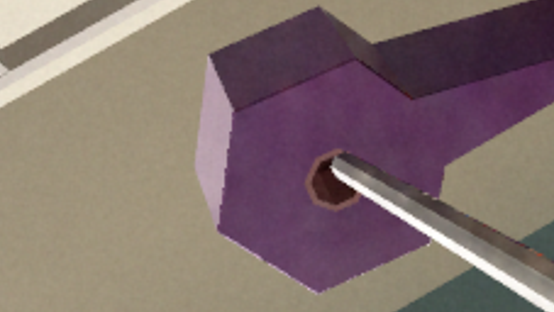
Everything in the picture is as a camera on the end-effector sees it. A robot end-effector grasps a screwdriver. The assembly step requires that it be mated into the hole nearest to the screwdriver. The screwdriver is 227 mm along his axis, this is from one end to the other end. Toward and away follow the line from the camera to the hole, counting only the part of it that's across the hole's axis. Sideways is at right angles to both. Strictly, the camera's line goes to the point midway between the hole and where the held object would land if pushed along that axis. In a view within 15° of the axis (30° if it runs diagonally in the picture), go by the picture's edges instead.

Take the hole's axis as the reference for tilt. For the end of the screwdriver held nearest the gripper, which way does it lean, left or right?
right
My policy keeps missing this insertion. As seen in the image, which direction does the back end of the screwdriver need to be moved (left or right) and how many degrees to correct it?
Left, 10.0 degrees
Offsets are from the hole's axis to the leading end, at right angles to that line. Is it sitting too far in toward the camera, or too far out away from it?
Too far in toward the camera
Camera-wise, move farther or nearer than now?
Farther
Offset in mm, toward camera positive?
7.5 mm
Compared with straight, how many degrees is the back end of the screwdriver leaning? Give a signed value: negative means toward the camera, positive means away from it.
-10.6°
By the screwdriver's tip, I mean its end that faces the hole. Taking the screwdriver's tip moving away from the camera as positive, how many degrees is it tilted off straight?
10.6°
